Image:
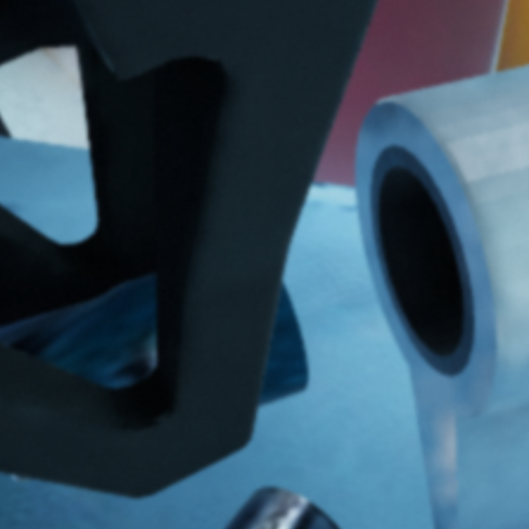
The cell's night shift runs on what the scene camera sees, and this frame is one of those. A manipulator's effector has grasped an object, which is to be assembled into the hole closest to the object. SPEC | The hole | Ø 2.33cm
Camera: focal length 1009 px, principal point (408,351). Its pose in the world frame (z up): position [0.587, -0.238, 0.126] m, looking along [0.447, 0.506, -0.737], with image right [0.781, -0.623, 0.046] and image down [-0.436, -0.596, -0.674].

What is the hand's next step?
It's lined up and straight, so push it straight in.

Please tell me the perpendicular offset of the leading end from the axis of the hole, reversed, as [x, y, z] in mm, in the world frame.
[0.0, 0.1, 2.3]

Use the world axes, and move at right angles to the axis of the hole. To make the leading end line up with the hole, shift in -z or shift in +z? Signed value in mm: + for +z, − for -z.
2.3

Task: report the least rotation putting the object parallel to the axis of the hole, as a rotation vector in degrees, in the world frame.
[0, 2, -1]

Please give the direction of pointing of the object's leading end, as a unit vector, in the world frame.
[0.98, -0.22, 0.03]

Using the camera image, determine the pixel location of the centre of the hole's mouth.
(418,263)

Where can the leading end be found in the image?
(280,317)

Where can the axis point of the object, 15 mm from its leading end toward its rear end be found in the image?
(153,358)

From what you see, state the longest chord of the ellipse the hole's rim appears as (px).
196 px

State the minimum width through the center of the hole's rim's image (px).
69 px

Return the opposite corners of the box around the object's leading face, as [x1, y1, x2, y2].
[252, 243, 309, 390]

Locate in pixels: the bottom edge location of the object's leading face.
(304,391)

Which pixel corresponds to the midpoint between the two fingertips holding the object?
(165,398)

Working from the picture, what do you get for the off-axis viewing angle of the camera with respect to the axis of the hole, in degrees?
69°

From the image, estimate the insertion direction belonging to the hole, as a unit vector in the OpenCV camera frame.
[0.90, -0.29, 0.32]

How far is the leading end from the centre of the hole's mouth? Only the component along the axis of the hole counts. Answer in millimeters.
17.7 mm

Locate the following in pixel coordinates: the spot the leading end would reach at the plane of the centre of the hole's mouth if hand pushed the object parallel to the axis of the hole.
(417,277)

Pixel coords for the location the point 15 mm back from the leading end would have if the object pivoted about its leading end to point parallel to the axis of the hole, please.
(152,354)

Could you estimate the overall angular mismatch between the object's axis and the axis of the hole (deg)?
2°
